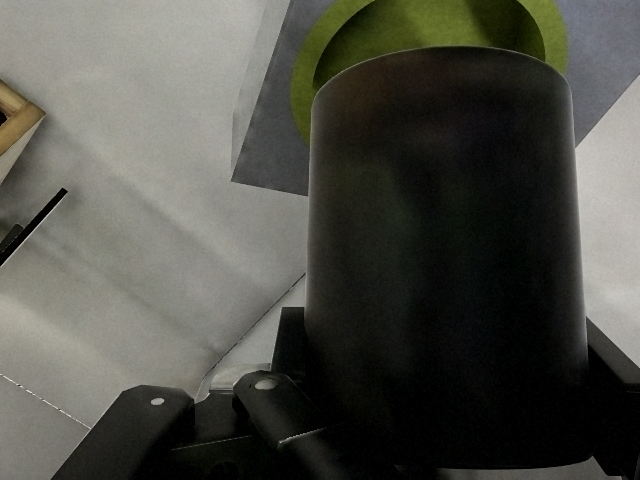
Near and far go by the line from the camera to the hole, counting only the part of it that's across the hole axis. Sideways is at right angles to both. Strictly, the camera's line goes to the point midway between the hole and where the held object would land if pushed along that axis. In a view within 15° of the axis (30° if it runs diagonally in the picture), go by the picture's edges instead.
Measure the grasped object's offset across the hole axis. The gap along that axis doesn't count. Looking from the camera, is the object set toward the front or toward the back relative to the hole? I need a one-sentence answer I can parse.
It is set toward the front.
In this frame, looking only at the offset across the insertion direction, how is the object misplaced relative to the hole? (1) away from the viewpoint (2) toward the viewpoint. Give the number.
2
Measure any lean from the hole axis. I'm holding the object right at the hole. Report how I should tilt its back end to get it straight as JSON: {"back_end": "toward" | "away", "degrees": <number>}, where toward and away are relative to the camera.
{"back_end": "toward", "degrees": 26}
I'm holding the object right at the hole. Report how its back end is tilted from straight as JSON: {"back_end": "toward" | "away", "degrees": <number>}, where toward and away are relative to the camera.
{"back_end": "away", "degrees": 26}
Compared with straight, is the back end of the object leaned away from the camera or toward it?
Away from the camera
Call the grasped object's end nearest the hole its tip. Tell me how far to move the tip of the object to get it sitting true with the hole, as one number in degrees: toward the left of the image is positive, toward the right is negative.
14°
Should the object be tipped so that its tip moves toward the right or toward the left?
Its tip should move toward the left.
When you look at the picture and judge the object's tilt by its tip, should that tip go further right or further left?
The tip should go further left.
